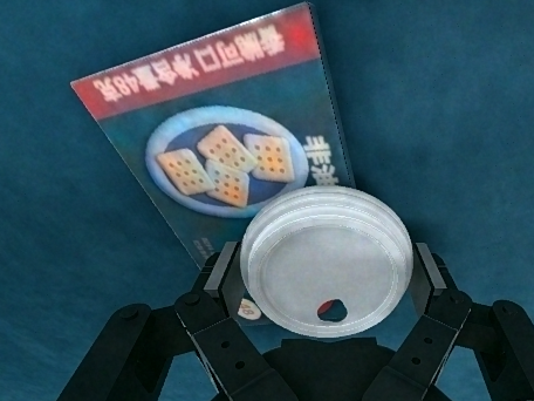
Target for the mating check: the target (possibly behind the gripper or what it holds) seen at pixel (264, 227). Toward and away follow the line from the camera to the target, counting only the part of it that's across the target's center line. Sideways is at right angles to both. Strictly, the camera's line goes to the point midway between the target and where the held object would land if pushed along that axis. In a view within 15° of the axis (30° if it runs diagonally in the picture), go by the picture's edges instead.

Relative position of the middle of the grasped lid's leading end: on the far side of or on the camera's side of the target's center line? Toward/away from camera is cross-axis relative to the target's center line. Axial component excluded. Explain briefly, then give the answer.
Leading end at (328, 267), target at (264, 227)
Gap along the axis ≈ 13.9 mm
Pushed straight on, it lands at (331, 251)
Its miss has a component of 1.9 px away from the camera
Scale that way ≈ 1.61 px/mm
Offset = 1.9 / 1.61 = 1.2 mm
Answer: far side
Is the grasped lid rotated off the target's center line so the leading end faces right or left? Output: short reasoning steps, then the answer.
Leading end at (328, 267)
10 mm back along its center line: (328, 280)
If it were straight, that would be at (326, 280)
The difference has a component of 1.9 px right
At about 2.13 px/mm, that's 1.9 / 2.13 = 0.9 mm
Its rear end leans asin(0.9 / 10) = 5° that way, so its leading end points left
Answer: left
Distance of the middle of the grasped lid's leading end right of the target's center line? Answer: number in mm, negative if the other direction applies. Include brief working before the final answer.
Leading end at (328, 267), target at (264, 227)
Gap along the axis ≈ 13.9 mm
Pushed straight on, it lands at (331, 251)
Its miss has a component of 71.1 px right
Scale that way ≈ 1.99 px/mm
Offset = 71.1 / 1.99 = 35.7 mm
Answer: 35.7
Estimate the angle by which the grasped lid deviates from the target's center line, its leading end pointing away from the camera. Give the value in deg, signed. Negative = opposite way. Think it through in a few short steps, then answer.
Leading end at (328, 267)
10 mm back along its center line: (328, 280)
If it were straight, that would be at (326, 280)
The difference has a component of 0.9 px towards the camera
At about 1.65 px/mm, that's 0.9 / 1.65 = 0.5 mm
Its rear end leans asin(0.5 / 10) = 3° that way, so its leading end points away from the camera
Answer: 3
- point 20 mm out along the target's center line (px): (252, 250)
